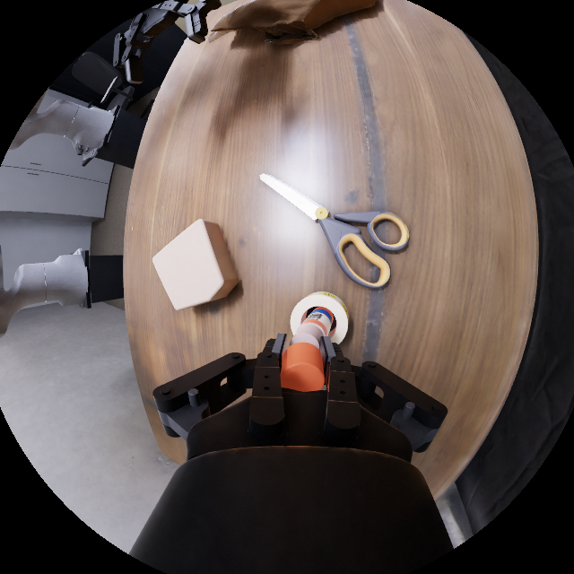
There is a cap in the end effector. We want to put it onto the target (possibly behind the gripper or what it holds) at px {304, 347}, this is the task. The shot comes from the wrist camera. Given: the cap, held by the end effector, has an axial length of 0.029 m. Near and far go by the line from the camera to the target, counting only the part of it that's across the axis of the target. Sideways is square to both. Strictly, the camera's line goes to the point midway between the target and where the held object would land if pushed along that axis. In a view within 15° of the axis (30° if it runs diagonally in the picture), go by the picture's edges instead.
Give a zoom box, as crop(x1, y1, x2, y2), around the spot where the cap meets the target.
crop(260, 310, 360, 410)
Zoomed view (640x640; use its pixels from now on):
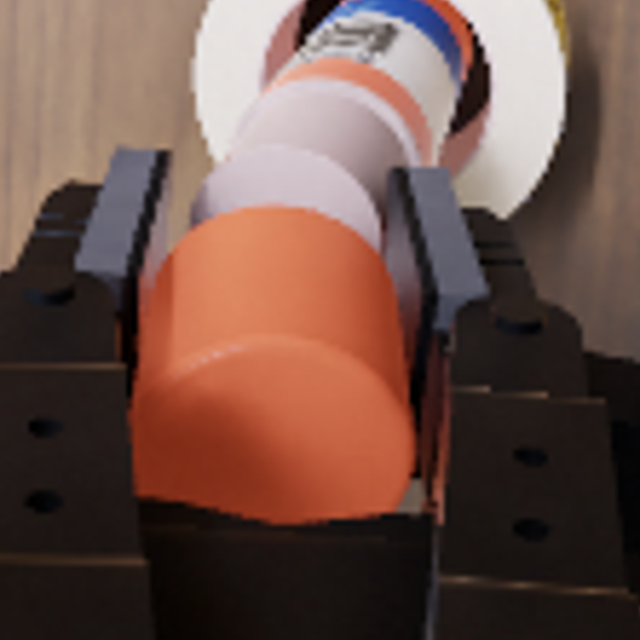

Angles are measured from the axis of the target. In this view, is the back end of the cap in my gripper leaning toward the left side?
No

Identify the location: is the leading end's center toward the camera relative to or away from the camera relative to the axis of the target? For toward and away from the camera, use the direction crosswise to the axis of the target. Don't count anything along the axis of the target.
away

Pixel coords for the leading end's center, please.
(273, 314)

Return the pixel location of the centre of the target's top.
(283, 241)

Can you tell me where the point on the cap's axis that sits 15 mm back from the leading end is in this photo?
(271, 386)

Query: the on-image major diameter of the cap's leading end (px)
247 px

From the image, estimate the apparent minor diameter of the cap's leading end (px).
211 px

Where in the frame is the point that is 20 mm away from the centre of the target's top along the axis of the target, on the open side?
(241, 310)

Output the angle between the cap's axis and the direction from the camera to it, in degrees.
29 deg

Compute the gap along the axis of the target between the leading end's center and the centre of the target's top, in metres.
0.014 m

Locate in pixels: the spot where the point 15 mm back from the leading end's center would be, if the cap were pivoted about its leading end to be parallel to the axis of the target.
(238, 375)

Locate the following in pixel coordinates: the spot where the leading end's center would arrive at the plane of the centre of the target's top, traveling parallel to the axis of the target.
(300, 265)

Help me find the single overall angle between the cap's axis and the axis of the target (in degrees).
13 deg
